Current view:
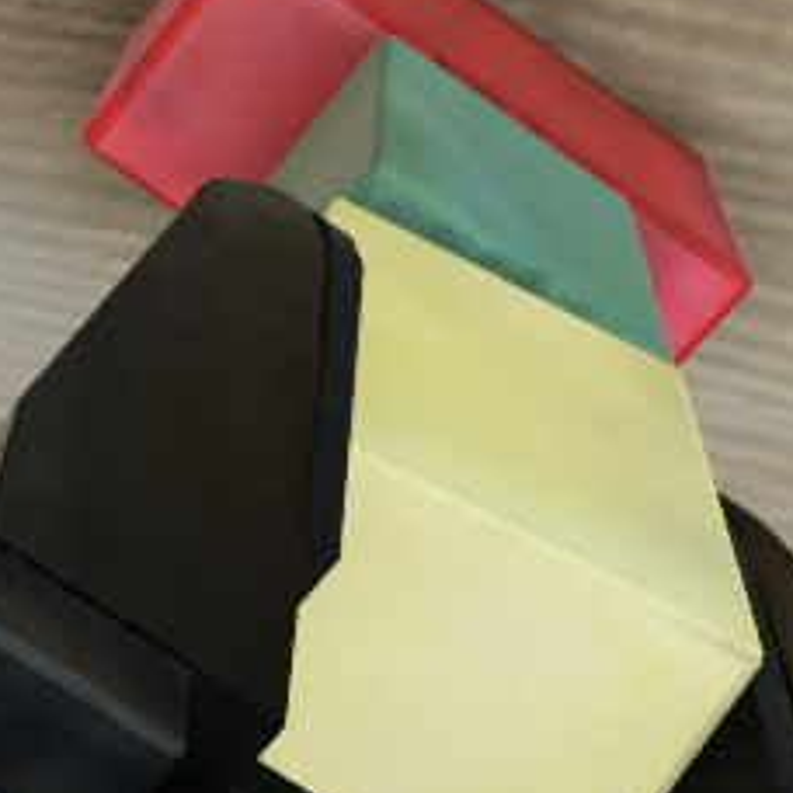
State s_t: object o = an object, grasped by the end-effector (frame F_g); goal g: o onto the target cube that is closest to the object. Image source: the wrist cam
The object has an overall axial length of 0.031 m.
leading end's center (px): (417, 430)
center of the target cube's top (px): (417, 400)
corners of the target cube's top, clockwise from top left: (379, 159), (684, 373), (452, 623), (162, 426)
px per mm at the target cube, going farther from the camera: 11.3
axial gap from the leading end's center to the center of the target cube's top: 5.2 mm
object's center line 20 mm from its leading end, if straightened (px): (417, 610)
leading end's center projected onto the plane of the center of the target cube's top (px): (417, 392)
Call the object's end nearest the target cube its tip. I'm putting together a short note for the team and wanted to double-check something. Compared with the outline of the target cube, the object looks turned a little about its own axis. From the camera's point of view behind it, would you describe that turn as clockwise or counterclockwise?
Counterclockwise
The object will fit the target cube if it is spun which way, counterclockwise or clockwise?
clockwise
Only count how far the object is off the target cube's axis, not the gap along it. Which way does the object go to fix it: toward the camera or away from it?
Away from the camera, 0.8 mm.
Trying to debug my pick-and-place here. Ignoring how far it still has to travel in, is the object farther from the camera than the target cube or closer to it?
Closer
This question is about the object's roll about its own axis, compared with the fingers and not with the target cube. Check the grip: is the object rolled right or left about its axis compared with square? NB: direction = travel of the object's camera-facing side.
left
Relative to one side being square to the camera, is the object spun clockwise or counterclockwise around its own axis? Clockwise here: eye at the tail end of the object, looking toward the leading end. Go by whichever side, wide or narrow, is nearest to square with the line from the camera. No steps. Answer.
clockwise
